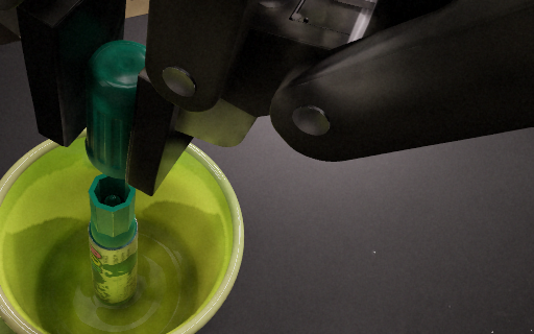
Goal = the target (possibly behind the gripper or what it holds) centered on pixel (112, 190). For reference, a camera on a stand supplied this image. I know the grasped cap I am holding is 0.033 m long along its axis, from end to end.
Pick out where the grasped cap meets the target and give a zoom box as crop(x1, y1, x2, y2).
crop(0, 0, 250, 250)
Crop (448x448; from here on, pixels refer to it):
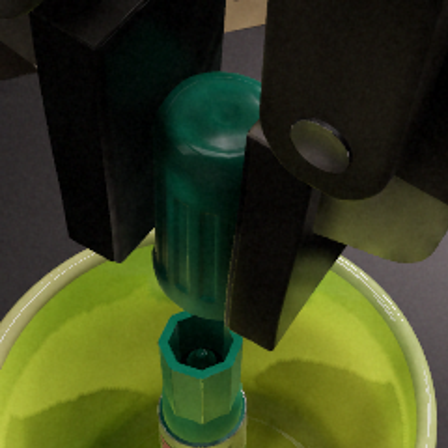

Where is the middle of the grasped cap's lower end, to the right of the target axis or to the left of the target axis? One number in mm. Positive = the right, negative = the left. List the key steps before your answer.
Lower end at [221, 264], target at [200, 341]
Gap along the axis ≈ 25.3 mm
Pushed straight on, it lands at [220, 339]
Its miss has a component of 19.0 px to the right
Scale that way ≈ 6.48 px/mm
Offset = 19.0 / 6.48 = 2.9 mm
So: 2.9

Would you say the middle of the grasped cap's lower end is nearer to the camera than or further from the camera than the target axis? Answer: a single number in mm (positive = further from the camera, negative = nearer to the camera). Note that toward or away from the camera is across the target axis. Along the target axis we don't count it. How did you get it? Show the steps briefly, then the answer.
Lower end at [221, 264], target at [200, 341]
Gap along the axis ≈ 25.3 mm
Pushed straight on, it lands at [220, 339]
Its miss has a component of 1.0 px further from the camera
Scale that way ≈ 5.66 px/mm
Offset = 1.0 / 5.66 = 0.2 mm
So: 0.2
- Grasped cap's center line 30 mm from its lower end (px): [224, 133]
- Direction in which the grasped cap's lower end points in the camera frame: [-0.27, 0.44, 0.86]
